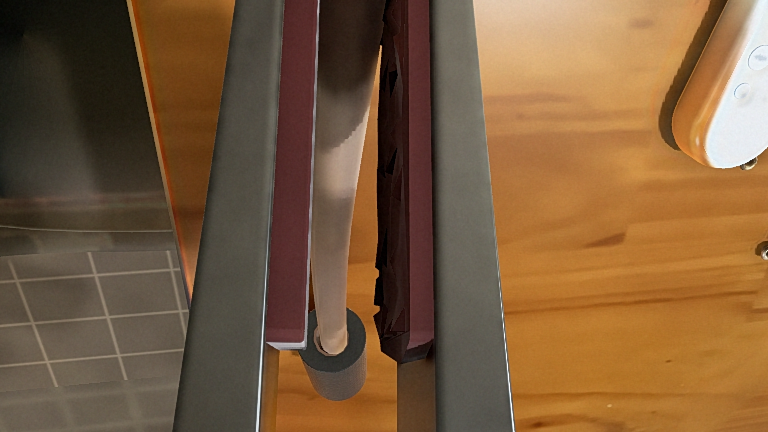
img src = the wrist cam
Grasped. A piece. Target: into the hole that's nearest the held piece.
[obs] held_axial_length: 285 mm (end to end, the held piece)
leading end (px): (333,341)
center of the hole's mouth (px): (331,337)
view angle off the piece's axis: 15°
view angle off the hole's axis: 17°
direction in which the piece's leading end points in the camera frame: [-0.06, 0.45, 0.89]
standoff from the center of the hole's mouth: 24.7 mm
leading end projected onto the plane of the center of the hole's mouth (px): (337,360)
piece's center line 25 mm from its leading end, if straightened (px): (329,317)
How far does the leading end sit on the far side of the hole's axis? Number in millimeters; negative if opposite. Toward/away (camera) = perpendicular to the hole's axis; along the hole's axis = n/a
-8.9
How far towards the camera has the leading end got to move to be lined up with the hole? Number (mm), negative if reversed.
-8.9
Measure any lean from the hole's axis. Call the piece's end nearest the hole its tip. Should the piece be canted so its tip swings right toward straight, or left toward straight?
Right
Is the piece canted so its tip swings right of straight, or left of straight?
Left
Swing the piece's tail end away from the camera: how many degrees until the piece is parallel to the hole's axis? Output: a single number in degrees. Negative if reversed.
2
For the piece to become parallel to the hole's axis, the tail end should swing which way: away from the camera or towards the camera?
away
